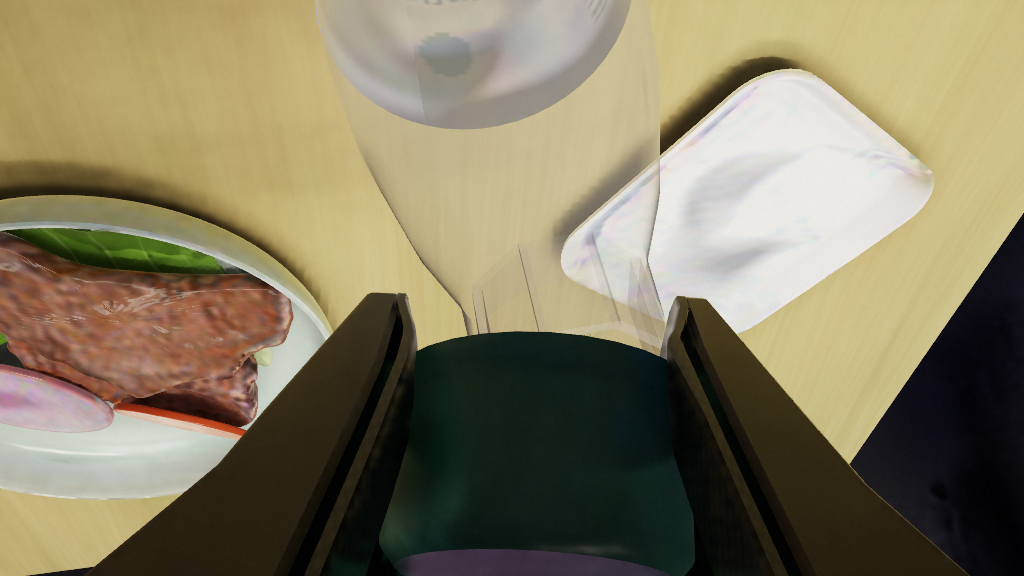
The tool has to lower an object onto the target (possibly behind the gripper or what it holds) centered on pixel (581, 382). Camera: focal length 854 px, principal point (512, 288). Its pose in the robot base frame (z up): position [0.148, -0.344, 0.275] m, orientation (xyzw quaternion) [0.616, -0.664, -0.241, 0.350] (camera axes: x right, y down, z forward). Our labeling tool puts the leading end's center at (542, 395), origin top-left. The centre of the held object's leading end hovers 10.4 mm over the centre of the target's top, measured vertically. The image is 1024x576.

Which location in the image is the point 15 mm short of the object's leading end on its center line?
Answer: (535, 539)

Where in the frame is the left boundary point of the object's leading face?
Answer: (397, 394)

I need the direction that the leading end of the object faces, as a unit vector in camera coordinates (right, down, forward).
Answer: [0.06, -0.88, 0.47]

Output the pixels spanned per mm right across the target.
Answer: 7.8

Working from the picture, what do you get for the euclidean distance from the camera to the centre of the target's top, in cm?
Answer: 11.0 cm

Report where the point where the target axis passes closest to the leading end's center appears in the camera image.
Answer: (600, 453)

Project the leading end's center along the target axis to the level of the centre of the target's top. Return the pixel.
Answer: (525, 319)

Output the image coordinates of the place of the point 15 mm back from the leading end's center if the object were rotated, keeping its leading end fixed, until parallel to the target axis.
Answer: (572, 526)

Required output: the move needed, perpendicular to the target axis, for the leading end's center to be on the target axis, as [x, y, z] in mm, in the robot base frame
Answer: [-14.6, -7.5, 0.0]

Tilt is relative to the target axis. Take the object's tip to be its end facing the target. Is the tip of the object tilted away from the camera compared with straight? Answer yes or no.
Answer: no

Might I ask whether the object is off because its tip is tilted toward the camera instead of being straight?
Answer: Yes

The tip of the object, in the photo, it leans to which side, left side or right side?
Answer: right

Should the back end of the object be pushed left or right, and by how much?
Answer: Right, 15°

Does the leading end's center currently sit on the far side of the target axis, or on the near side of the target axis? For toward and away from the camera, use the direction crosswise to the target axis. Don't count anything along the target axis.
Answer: near side

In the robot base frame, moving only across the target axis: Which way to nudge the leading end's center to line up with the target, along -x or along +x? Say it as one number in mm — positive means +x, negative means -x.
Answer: -15

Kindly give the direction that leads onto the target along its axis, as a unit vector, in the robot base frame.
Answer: [0.00, 0.00, -1.00]

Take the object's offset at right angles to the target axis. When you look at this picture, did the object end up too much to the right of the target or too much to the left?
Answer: left
